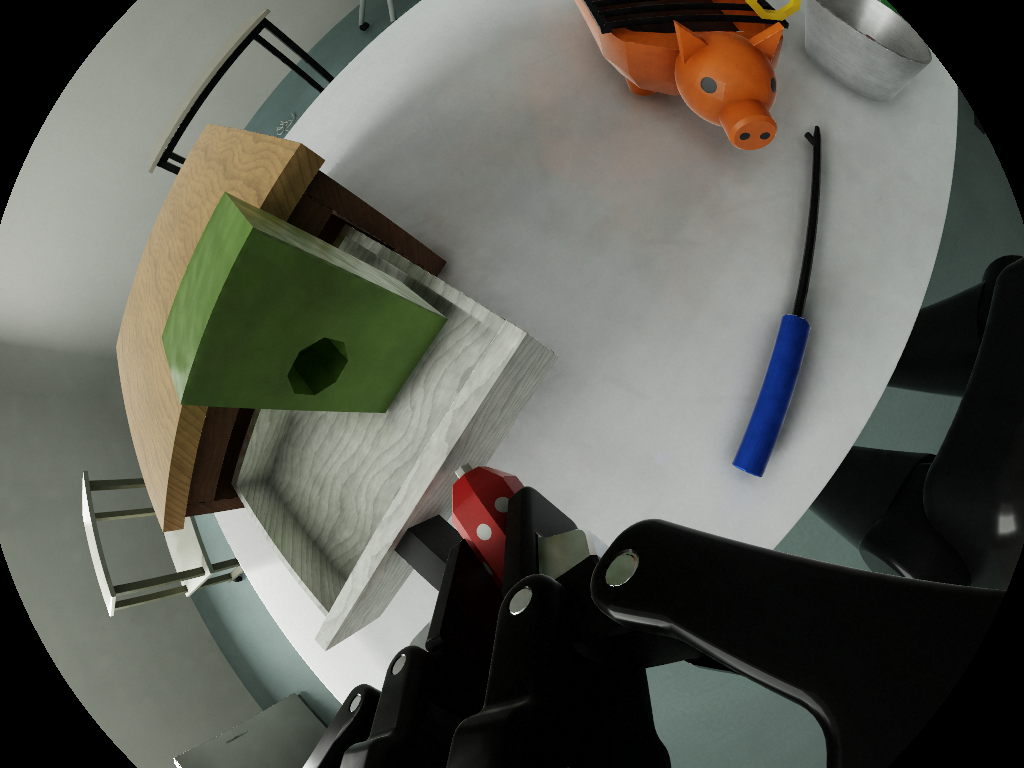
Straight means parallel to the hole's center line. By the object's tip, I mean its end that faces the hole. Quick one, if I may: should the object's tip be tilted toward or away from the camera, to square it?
Toward
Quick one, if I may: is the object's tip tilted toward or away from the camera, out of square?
Away
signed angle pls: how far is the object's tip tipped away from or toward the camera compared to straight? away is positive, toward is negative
+6°
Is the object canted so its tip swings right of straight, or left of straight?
Right
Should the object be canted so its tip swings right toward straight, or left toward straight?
Left
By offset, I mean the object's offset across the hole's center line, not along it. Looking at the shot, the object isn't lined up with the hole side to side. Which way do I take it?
Left
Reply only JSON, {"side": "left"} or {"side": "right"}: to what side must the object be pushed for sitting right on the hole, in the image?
{"side": "left"}
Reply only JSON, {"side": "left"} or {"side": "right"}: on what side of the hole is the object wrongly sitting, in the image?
{"side": "right"}
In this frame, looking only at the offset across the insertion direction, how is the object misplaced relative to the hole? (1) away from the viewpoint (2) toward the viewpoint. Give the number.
1
